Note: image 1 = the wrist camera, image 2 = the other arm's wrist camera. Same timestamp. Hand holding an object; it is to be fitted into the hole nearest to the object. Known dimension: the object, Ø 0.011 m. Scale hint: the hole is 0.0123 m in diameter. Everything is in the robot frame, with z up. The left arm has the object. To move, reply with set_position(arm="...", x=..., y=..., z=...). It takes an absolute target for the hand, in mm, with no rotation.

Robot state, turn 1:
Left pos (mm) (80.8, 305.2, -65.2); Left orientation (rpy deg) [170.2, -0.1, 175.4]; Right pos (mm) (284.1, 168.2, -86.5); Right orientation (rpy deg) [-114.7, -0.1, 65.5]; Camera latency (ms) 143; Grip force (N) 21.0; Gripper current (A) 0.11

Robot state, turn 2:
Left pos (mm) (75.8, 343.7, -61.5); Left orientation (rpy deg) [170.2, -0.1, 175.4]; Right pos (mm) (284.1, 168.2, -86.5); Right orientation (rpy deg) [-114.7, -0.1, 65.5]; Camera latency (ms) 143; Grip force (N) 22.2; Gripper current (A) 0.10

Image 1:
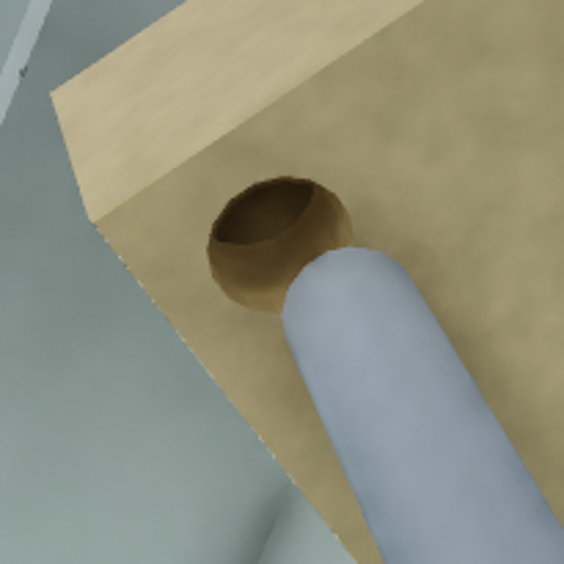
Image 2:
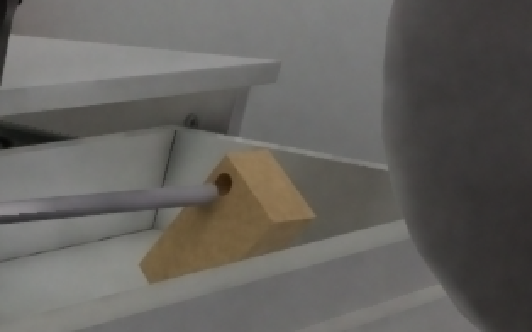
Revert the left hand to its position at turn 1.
set_position(arm="left", x=80.8, y=305.2, z=-65.2)
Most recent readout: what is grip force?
22.2 N
